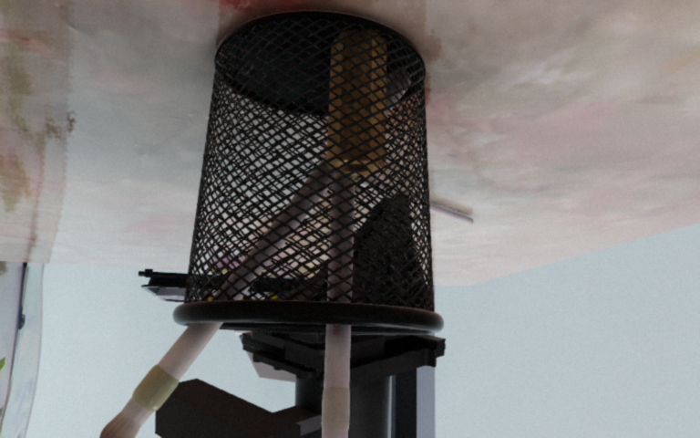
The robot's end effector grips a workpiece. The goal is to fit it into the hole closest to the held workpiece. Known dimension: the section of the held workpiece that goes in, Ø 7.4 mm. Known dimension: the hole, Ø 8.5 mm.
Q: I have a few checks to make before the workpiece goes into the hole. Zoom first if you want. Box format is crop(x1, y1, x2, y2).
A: crop(290, 160, 390, 260)
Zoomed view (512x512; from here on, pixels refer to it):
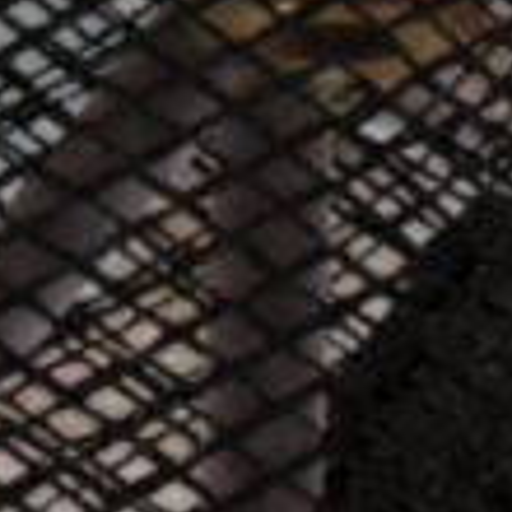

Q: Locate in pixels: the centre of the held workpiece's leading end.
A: [275, 71]

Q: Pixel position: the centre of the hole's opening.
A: [335, 44]

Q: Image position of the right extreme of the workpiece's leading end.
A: [322, 72]

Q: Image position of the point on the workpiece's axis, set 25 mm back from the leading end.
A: [263, 435]

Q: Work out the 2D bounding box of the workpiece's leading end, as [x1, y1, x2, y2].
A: [228, 47, 322, 94]

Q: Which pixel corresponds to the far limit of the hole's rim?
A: [334, 64]

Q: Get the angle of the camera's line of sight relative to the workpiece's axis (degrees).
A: 61°

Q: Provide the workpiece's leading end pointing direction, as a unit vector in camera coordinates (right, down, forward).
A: [0.02, -0.91, 0.42]

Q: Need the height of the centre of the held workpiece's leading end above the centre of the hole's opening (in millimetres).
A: 0.8 mm

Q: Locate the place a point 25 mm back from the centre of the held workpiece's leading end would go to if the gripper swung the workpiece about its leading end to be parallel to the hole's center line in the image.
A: [262, 460]

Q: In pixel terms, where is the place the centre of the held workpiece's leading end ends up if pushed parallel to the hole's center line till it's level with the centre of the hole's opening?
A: [275, 58]

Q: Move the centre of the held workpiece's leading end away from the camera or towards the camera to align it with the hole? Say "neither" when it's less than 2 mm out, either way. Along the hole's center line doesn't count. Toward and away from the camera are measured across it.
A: Towards

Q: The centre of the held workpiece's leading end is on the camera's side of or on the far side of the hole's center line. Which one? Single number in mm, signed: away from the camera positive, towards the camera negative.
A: 3.4

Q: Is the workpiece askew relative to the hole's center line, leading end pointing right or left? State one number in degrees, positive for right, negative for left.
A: 0

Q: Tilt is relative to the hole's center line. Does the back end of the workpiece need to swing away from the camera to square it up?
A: Yes

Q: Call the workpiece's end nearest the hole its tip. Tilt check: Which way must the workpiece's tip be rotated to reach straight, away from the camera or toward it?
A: The tip must be rotated 12° toward the camera.
